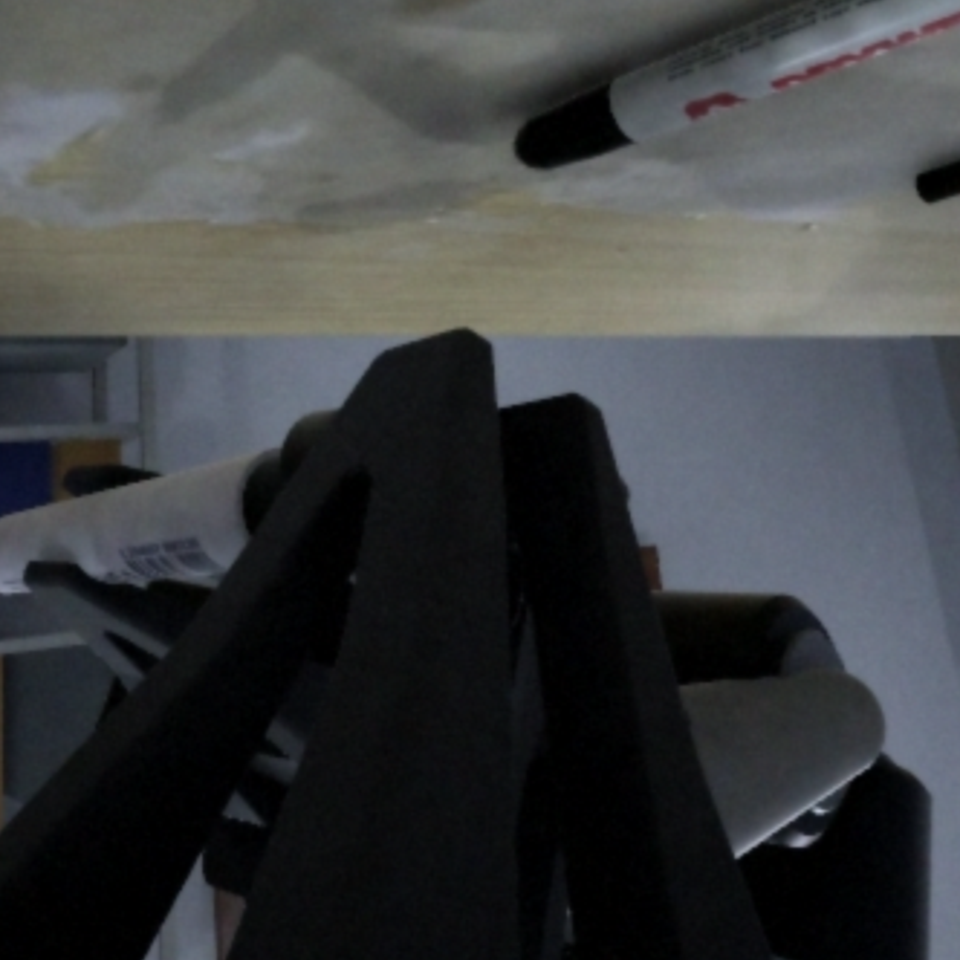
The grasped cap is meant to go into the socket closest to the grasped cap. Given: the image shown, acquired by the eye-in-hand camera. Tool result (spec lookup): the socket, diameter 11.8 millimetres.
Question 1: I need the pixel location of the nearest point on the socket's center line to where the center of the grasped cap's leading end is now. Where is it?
(326, 499)
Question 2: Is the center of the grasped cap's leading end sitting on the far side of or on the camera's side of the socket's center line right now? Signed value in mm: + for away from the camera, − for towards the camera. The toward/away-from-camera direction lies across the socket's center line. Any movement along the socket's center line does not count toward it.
0
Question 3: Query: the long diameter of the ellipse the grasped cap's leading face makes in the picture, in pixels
104
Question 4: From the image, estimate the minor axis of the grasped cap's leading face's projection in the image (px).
87
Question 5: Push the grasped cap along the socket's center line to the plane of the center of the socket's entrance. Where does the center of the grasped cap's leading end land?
(283, 470)
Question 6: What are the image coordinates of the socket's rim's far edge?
(327, 497)
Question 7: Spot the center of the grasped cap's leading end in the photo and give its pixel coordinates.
(322, 462)
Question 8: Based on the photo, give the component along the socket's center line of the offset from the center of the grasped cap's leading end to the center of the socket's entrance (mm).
9
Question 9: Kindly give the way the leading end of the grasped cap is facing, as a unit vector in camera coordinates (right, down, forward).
[-0.55, 0.20, 0.81]
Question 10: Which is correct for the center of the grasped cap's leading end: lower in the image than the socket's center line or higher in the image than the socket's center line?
higher
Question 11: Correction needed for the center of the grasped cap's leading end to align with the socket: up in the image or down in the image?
down
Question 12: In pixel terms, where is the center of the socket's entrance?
(286, 505)
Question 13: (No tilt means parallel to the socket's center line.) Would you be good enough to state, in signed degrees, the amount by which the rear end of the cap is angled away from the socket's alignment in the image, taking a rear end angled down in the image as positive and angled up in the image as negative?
+6°
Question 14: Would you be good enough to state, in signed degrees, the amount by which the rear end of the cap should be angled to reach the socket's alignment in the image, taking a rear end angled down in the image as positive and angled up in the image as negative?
-6°
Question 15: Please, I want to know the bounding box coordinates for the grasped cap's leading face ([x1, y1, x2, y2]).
[277, 410, 364, 514]
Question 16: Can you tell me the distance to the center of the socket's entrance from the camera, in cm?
14.2 cm
